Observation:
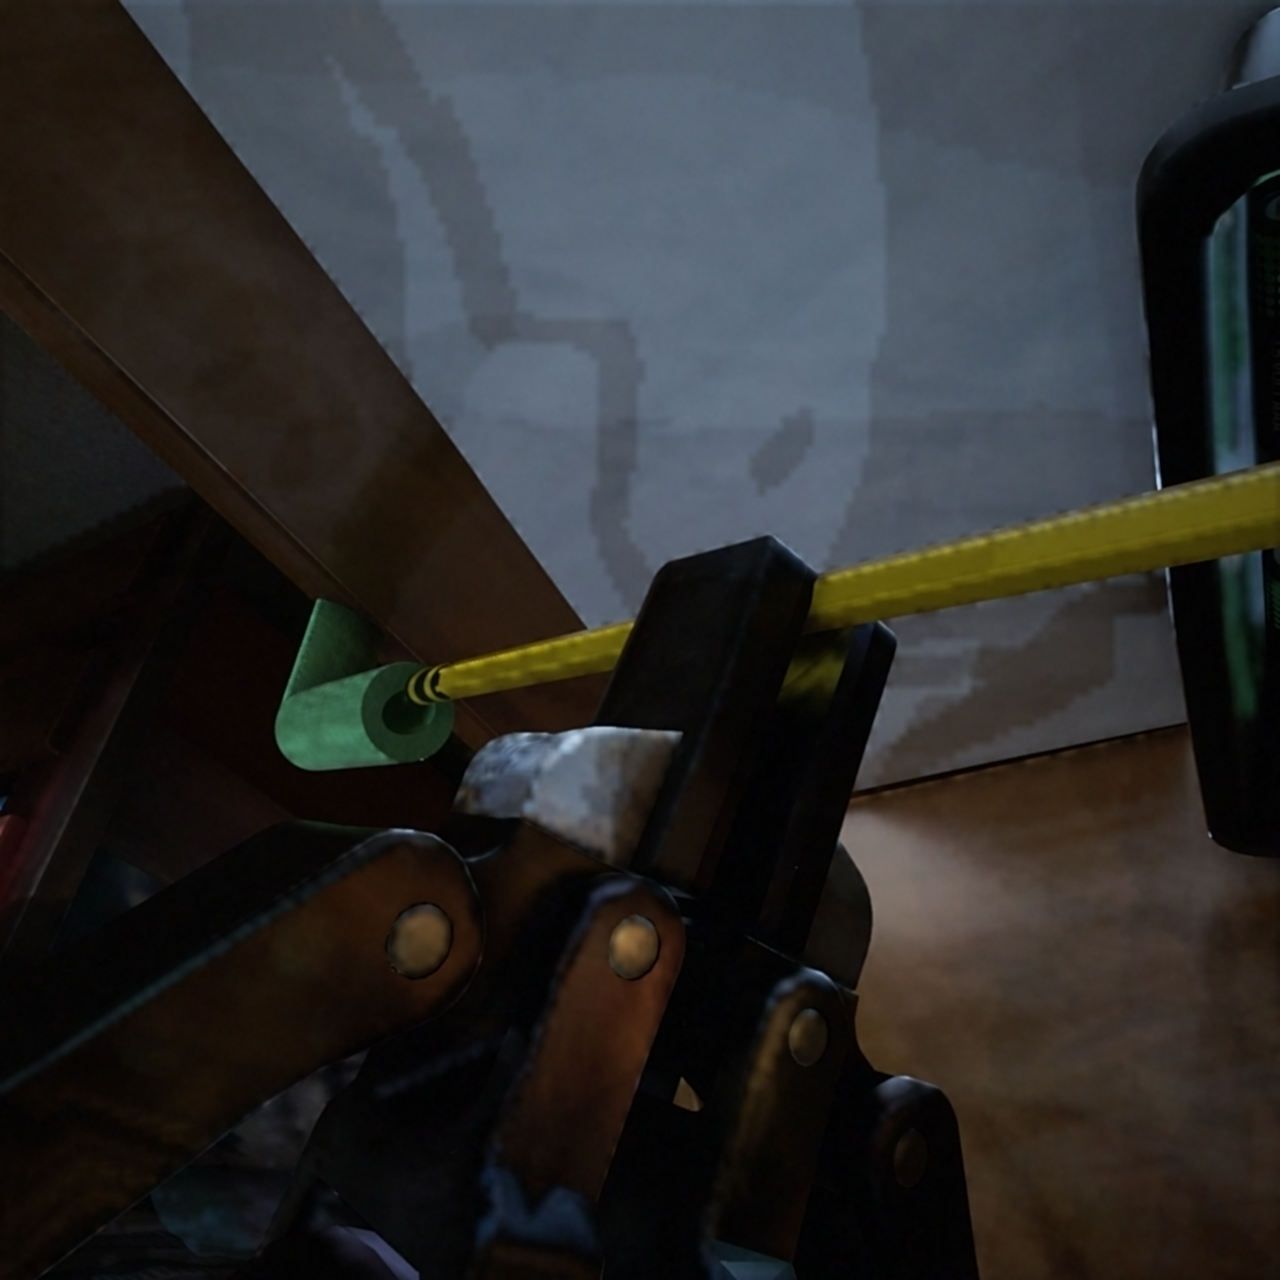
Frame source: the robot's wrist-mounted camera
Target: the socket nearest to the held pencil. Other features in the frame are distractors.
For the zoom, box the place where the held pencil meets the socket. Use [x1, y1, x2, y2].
[340, 600, 520, 780]
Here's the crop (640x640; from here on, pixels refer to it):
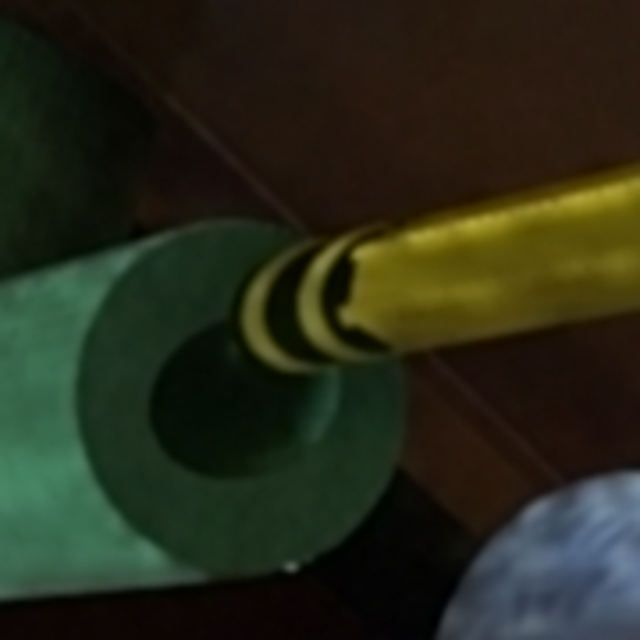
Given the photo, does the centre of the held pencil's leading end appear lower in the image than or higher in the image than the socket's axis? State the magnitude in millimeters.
3.6 mm higher
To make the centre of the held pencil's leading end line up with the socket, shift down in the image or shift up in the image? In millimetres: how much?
3.6 mm down
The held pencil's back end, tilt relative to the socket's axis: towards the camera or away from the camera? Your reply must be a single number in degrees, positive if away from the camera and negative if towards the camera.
1
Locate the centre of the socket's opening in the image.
(245, 397)
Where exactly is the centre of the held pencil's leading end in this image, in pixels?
(293, 315)
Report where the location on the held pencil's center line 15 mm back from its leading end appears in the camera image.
(427, 286)
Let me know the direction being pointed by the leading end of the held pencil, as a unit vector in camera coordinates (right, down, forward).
[-0.59, 0.13, 0.79]
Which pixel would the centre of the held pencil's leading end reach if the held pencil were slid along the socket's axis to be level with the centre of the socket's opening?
(235, 328)
